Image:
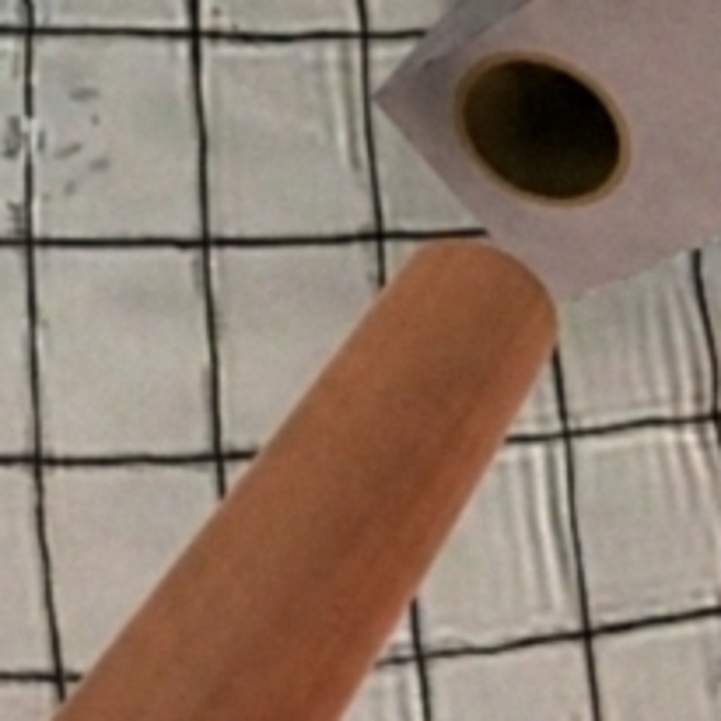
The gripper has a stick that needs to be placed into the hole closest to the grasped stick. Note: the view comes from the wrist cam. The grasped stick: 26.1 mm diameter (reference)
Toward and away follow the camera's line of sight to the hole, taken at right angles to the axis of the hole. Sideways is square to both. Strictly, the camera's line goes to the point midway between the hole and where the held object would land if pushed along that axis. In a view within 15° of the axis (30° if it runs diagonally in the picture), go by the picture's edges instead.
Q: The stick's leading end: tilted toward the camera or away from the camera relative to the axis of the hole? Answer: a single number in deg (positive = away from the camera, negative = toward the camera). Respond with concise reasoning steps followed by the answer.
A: If it were straight, the stick would be seen about 49° from end-on
It's seen about 47° from end-on
Its back end leans 49 - 47 = 2° toward the camera, so its leading end points away from the camera
So: 2
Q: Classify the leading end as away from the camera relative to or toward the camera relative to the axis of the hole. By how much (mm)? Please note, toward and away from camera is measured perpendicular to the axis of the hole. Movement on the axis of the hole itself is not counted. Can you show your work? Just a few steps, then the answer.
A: Leading end at (479, 303), hole at (540, 132)
Gap along the axis ≈ 30.9 mm
Pushed straight in, it lands at (552, 185)
Its miss has a component of 38.4 px away from the camera
Scale that way ≈ 4.43 px/mm
Offset = 38.4 / 4.43 = 8.7 mm
So: away, 8.7 mm
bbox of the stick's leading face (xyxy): [401, 234, 561, 368]
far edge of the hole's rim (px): (508, 183)
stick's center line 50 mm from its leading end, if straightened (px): (321, 550)
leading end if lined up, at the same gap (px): (463, 248)
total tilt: 3 degrees
